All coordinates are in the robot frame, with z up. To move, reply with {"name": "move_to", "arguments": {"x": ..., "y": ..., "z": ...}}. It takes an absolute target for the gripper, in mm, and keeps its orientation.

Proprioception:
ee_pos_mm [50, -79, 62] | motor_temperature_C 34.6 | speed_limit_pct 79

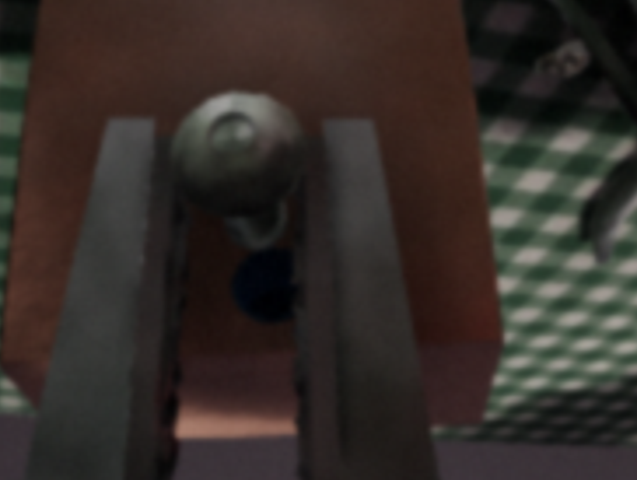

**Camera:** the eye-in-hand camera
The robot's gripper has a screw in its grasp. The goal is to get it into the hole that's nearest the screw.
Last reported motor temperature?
34.6 C

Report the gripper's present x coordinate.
50

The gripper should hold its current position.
{"name": "move_to", "arguments": {"x": 50, "y": -79, "z": 62}}
